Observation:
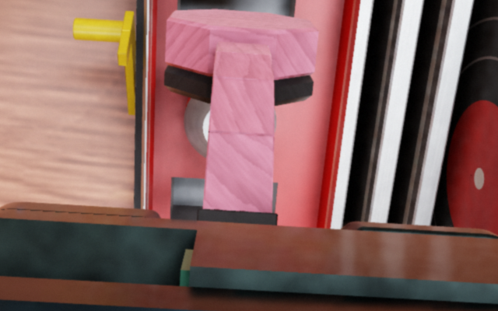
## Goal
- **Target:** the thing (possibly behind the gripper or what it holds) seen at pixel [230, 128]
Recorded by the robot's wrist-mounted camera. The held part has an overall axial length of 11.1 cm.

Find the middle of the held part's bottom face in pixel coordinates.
(231, 165)
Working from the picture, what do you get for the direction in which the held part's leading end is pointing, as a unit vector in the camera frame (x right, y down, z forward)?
[-0.02, -0.29, 0.96]
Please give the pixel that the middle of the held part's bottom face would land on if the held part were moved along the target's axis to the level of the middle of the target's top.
(230, 128)
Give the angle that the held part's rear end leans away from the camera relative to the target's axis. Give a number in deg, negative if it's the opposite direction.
-5
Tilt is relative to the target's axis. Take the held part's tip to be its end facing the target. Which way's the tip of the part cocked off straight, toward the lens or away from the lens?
Away
